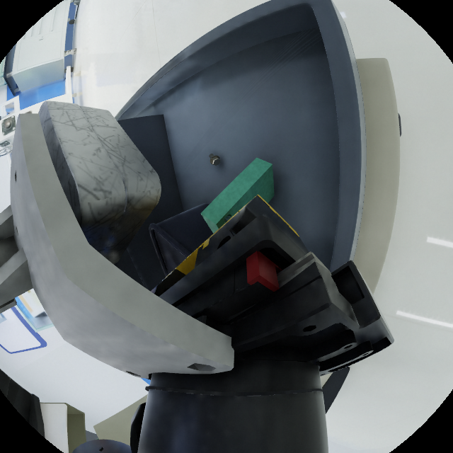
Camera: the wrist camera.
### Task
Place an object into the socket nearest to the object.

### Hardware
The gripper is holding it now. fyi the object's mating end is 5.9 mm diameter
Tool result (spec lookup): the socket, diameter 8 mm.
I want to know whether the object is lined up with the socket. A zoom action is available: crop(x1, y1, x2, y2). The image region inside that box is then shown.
crop(190, 180, 290, 280)
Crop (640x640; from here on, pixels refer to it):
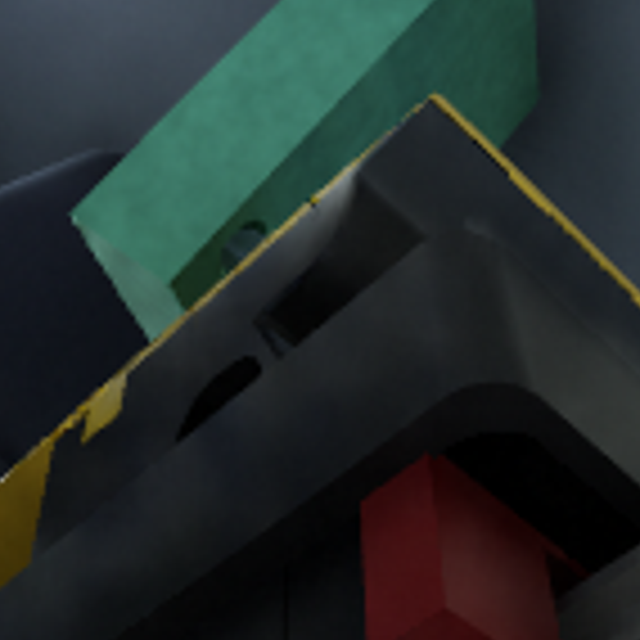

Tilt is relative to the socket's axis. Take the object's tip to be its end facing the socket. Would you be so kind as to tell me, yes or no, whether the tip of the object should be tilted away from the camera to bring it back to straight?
No

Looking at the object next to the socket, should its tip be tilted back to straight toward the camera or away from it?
Its tip should be tilted back toward the camera.

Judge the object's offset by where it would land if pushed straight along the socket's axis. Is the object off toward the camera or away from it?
toward

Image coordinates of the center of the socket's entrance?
(244,249)

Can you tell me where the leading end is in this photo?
(240,251)

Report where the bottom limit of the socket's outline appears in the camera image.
(225,278)

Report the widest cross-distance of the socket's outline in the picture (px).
68

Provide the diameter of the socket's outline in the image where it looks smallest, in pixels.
34

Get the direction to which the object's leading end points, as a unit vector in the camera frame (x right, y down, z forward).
[-0.63, -0.46, 0.63]

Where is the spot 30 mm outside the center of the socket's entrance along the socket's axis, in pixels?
(447,385)

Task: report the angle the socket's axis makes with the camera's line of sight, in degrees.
60

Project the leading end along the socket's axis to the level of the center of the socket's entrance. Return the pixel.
(236,248)
